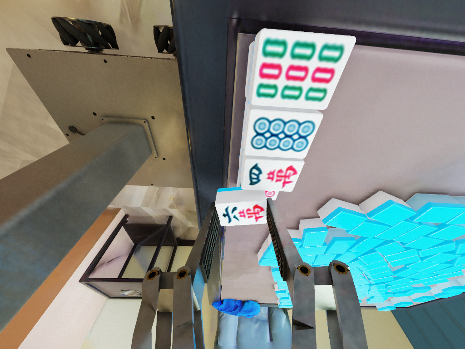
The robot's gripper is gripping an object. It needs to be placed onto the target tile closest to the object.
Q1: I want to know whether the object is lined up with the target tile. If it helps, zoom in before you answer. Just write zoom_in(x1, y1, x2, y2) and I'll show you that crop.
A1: zoom_in(170, 120, 320, 270)
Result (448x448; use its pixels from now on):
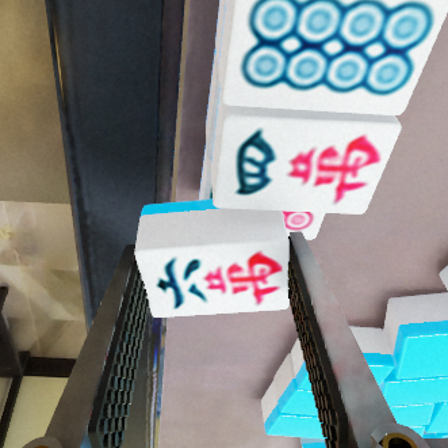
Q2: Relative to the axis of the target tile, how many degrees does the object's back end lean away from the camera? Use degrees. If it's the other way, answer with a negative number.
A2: -4
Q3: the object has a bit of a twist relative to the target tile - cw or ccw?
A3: ccw
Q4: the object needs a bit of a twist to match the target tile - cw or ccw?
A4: cw
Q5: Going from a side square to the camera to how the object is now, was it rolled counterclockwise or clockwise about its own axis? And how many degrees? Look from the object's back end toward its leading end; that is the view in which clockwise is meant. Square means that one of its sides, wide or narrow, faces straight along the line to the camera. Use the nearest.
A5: counterclockwise, 4°
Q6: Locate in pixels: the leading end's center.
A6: (213, 231)
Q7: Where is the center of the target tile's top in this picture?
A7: (265, 207)
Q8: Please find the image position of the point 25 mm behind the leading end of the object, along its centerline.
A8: (215, 281)
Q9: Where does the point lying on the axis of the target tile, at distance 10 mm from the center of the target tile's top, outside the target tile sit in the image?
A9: (268, 225)
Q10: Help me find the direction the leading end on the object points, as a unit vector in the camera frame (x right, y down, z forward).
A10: [0.02, -0.57, 0.82]
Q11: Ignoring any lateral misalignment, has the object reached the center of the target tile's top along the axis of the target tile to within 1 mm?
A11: no
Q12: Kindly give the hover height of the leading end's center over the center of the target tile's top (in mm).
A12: 10.3 mm
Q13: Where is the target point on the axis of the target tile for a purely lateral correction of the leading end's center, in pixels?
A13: (268, 226)
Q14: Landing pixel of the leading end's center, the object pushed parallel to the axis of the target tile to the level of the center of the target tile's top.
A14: (212, 213)
